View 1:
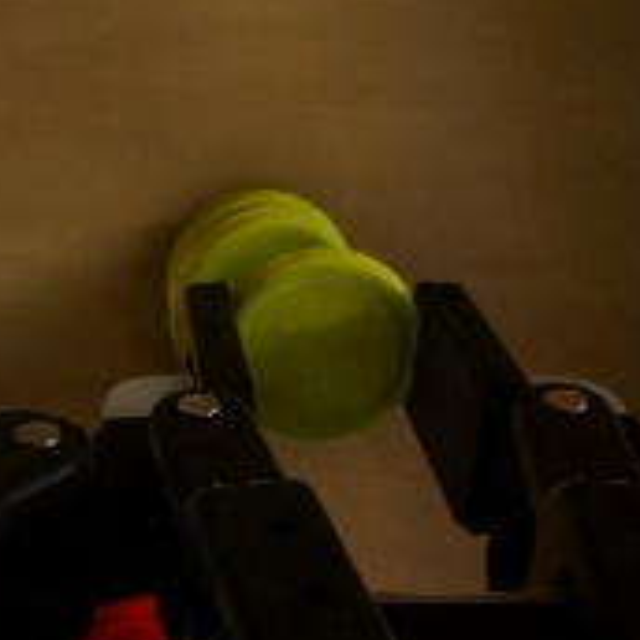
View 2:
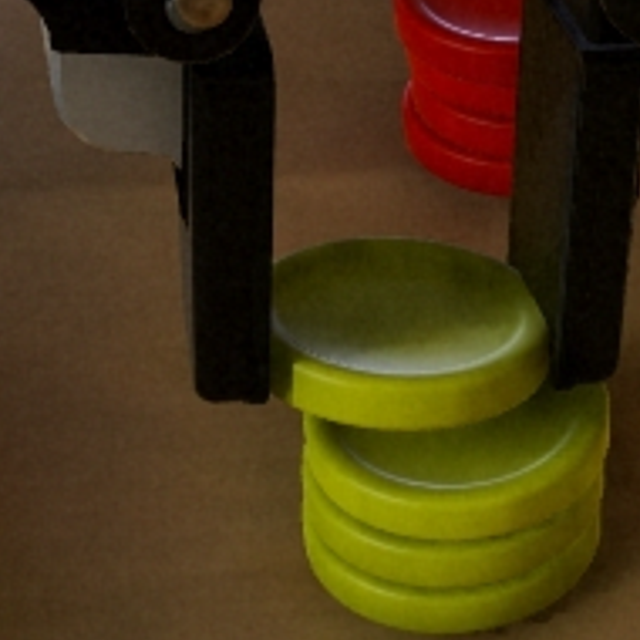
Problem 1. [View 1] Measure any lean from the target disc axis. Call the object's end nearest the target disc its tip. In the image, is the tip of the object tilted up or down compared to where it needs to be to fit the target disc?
up
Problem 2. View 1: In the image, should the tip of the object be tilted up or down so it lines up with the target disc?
down
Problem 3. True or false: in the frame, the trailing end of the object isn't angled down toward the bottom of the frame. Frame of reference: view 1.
False
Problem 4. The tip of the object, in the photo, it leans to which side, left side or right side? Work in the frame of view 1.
right
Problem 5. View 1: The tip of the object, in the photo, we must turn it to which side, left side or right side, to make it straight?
left
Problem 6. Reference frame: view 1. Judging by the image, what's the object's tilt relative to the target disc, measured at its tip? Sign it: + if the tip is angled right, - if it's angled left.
8°
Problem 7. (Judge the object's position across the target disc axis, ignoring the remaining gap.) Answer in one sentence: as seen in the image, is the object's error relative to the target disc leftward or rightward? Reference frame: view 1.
Its error is rightward.
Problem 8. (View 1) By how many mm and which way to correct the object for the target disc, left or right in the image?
6 mm left
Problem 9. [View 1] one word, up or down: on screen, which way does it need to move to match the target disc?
up
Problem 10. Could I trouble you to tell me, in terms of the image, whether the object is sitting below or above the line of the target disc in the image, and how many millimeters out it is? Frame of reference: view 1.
Below, 2 mm
